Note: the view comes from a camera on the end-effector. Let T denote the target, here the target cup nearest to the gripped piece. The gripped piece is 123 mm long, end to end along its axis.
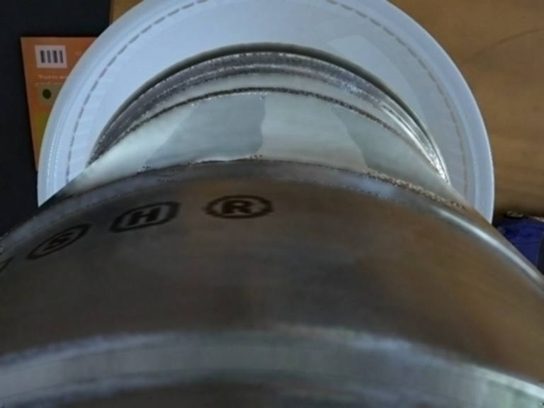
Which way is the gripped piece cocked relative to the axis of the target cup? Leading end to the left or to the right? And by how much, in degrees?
0 degrees
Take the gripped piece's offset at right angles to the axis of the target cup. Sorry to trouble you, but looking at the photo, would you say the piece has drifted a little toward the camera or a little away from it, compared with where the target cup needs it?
away
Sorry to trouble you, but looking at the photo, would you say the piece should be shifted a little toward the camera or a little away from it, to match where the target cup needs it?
toward
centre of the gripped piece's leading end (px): (265, 236)
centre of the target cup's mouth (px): (265, 212)
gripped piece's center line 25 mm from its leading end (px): (263, 275)
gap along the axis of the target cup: 1 mm
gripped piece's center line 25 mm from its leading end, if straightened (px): (263, 274)
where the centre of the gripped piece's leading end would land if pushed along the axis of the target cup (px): (265, 235)
